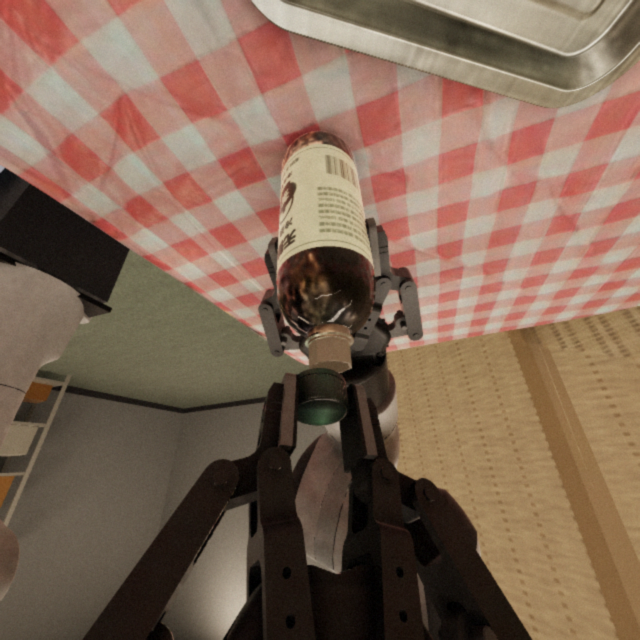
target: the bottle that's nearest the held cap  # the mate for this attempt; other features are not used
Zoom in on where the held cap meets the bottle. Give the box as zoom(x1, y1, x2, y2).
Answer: zoom(260, 330, 380, 450)
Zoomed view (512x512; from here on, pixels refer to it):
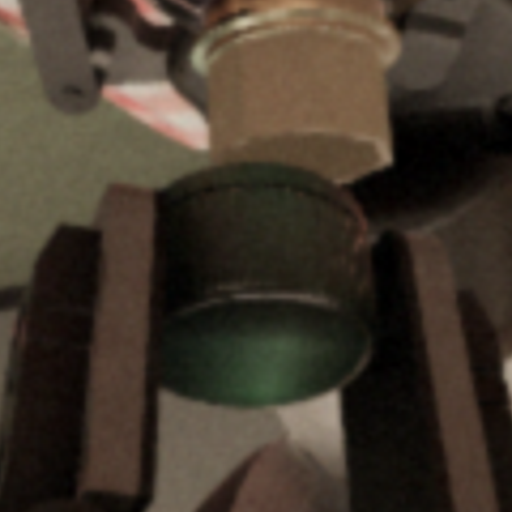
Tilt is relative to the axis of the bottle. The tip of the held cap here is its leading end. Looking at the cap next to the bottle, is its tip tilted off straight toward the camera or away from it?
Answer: Its tip is tilted off away from the camera.
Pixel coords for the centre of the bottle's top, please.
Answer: (302, 160)
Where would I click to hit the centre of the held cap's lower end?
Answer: (250, 231)
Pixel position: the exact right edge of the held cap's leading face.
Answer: (364, 226)
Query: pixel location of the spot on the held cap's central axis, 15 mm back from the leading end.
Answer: (254, 337)
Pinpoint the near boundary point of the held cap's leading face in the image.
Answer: (245, 160)
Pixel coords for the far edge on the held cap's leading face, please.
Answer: (255, 294)
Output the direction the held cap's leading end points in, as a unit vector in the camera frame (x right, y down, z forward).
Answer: [-0.03, -0.66, 0.75]
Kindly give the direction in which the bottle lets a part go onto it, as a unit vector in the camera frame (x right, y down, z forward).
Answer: [-0.04, -0.87, 0.48]
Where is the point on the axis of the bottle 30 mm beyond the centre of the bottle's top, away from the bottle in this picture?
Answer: (316, 404)
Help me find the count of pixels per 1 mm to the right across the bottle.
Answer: 7.6
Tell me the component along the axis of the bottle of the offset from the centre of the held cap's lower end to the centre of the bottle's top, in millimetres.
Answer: 8.3 mm
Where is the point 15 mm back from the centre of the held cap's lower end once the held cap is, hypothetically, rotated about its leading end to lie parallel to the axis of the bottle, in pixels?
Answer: (254, 352)
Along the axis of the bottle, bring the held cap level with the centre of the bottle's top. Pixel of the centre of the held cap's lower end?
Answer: (248, 170)
